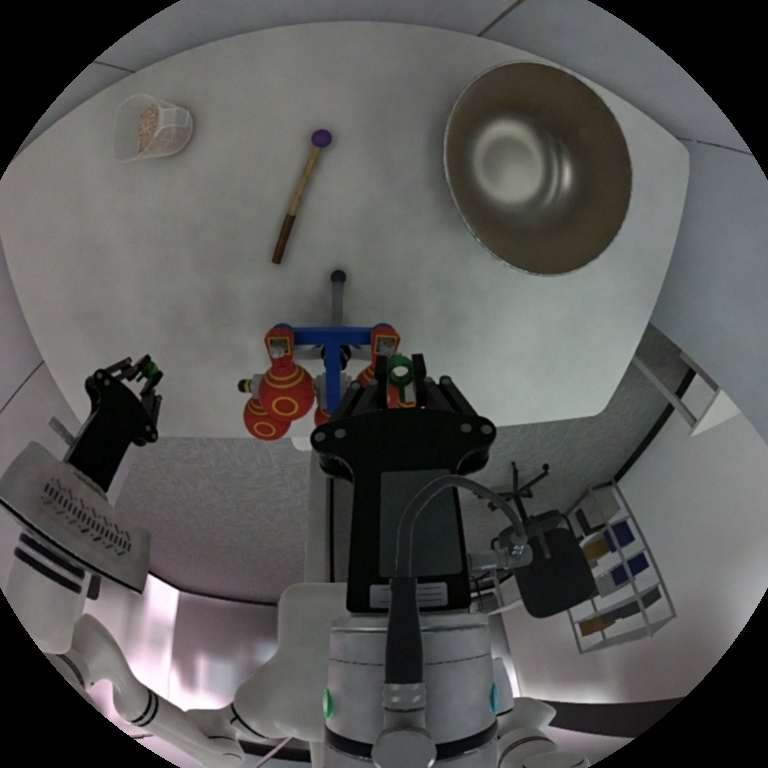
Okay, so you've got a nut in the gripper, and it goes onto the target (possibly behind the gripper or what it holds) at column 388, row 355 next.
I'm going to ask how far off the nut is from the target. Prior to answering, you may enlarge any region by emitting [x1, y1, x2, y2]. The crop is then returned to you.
[350, 300, 450, 400]
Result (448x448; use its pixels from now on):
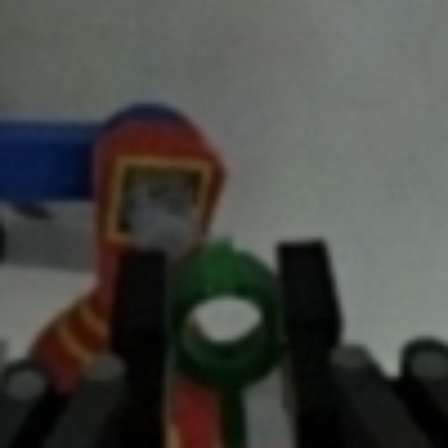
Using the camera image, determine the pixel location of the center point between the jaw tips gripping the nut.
(223,299)
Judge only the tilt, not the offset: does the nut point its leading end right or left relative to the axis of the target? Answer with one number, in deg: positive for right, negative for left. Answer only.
4
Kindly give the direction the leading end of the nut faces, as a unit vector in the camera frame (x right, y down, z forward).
[0.00, -0.52, 0.85]
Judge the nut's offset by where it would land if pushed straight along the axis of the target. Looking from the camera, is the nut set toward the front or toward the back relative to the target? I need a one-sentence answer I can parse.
It is set toward the front.
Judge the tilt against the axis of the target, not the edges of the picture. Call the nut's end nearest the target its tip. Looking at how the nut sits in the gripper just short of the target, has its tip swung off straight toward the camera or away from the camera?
Its tip has swung 8° away from the camera.
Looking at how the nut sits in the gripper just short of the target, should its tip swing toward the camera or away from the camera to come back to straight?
Its tip should swing 8° toward the camera.
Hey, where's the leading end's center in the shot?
(221,301)
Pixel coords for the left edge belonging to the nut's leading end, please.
(161,312)
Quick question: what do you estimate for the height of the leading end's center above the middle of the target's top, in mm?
18.8
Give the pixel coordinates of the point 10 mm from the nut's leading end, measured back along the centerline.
(225,335)
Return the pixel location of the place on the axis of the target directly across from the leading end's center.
(183,318)
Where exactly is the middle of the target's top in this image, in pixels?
(170,248)
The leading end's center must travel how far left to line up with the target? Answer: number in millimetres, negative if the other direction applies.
6.0
